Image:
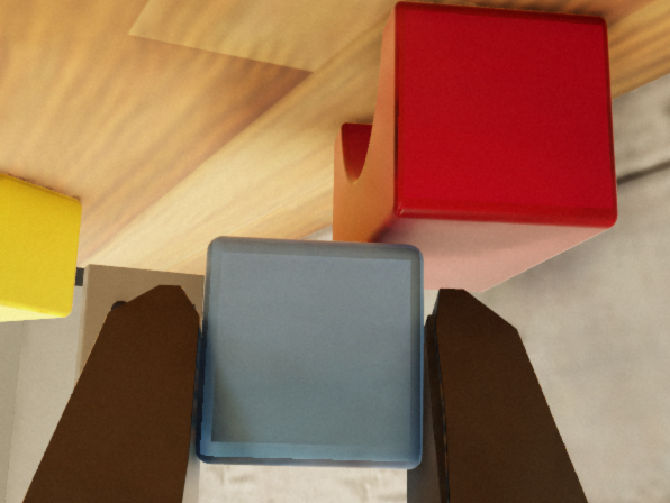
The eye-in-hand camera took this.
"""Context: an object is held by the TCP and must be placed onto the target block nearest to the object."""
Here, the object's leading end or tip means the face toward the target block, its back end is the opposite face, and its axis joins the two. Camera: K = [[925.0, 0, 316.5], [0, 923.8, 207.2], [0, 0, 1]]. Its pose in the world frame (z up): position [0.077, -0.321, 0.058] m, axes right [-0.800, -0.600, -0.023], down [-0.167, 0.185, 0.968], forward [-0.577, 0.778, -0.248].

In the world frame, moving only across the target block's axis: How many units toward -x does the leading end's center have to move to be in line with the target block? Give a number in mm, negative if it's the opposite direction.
16.2
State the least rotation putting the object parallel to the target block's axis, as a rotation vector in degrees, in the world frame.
[0, -1, 0]
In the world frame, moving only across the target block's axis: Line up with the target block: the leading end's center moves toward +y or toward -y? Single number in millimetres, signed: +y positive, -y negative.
-16.2
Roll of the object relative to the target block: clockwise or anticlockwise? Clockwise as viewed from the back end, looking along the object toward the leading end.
Anticlockwise
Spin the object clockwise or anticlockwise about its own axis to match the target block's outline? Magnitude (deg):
Clockwise, 2.6 degrees
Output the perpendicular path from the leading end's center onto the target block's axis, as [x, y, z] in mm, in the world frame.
[-16.2, -16.2, 0.0]
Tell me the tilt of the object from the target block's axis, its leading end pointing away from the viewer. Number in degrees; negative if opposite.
0.4
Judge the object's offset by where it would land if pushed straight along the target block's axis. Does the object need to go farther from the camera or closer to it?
Closer to the camera, by 1.9 mm.
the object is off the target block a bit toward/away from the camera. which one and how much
away, 1.9 mm
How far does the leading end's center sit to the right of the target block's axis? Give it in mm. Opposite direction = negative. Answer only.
-22.9
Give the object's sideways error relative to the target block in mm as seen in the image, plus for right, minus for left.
-22.9 mm
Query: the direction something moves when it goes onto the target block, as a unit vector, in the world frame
[0.00, 0.00, -1.00]
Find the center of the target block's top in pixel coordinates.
(449, 263)
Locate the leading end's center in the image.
(303, 278)
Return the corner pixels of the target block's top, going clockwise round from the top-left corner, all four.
(393, 212), (624, 225), (485, 296), (329, 289)
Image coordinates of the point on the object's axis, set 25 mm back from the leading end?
(298, 440)
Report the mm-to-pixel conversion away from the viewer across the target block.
1.3
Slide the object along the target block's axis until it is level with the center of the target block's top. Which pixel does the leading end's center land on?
(304, 263)
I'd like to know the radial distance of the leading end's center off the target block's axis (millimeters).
22.9 mm
